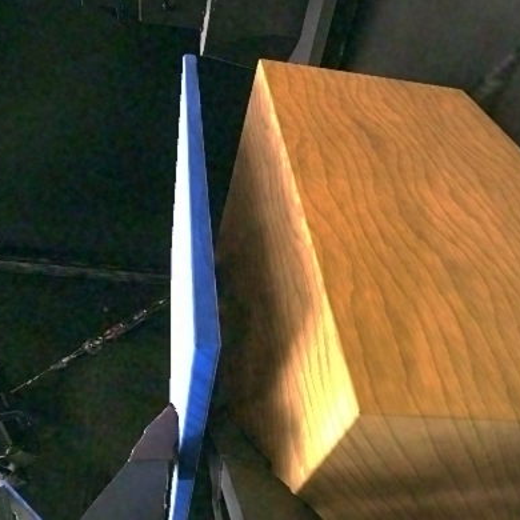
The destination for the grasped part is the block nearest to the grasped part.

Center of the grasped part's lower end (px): (190, 272)
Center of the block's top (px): (244, 293)
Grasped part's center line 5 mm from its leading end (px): (179, 272)
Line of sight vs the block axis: 78°
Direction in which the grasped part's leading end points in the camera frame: [0.99, 0.04, 0.12]
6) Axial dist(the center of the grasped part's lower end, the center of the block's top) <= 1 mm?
No
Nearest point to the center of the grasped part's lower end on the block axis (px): (193, 289)
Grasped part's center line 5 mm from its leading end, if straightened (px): (179, 271)
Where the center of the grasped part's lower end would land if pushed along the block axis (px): (237, 276)
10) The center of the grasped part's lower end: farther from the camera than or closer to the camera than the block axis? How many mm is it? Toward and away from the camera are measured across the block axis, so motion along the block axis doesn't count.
Hard to tell from this view: probably between 9 mm farther and 20 mm farther. A closer look or another angle would help.
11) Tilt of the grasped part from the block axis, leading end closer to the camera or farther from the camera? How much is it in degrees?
Closer, 2°
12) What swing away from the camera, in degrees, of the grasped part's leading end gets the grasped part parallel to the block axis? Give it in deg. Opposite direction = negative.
2
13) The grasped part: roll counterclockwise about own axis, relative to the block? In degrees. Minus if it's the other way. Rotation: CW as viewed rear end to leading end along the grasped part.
1
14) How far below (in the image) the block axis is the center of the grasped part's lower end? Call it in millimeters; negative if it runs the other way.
-7
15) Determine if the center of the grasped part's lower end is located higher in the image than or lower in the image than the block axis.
Higher
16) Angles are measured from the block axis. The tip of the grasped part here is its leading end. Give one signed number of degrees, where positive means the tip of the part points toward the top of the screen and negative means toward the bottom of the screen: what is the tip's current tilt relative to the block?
3
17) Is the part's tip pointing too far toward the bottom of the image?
No
